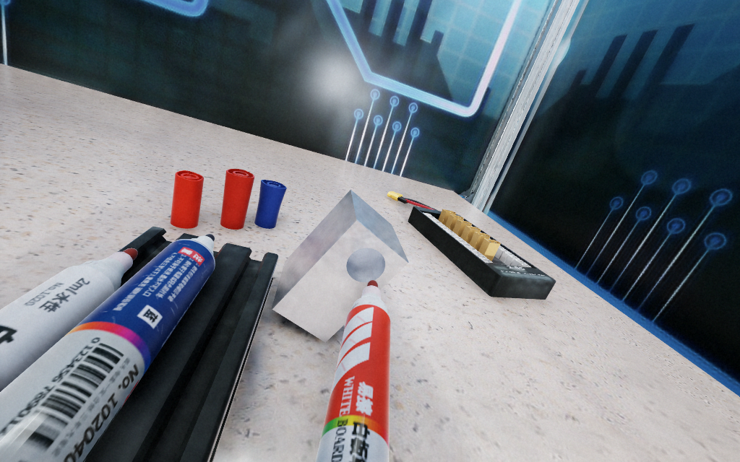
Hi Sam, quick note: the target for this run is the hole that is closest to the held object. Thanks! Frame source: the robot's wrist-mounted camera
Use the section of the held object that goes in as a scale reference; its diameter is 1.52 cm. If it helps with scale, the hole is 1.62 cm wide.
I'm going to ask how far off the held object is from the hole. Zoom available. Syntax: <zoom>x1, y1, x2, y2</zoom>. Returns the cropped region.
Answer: <zoom>310, 230, 510, 430</zoom>
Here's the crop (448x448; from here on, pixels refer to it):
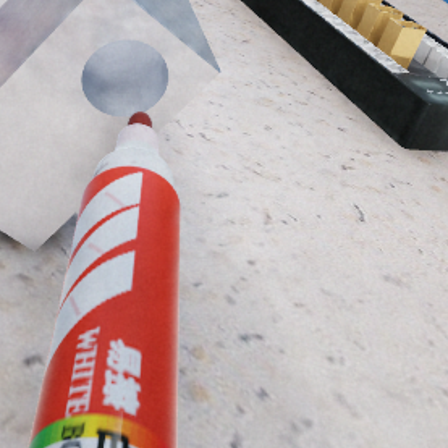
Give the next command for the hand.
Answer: Tilt the held object's back end 9.8° to the right and 2.1° away from the viewer, pivoting on its leading end. Move the held object 2 mm to the left and 8 mm toward the viewer. Then slide it straight in.
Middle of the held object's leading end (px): (141, 115)
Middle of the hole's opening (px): (125, 79)
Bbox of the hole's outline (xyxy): [81, 39, 168, 116]
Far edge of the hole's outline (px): (132, 115)
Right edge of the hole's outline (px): (168, 70)
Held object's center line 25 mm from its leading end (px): (131, 201)
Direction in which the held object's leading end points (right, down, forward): [0.07, -0.38, 0.92]
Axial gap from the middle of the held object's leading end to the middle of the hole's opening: 1 mm
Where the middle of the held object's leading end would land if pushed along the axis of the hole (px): (140, 111)
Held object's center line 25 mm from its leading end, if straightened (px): (159, 201)
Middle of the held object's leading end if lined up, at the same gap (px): (126, 82)
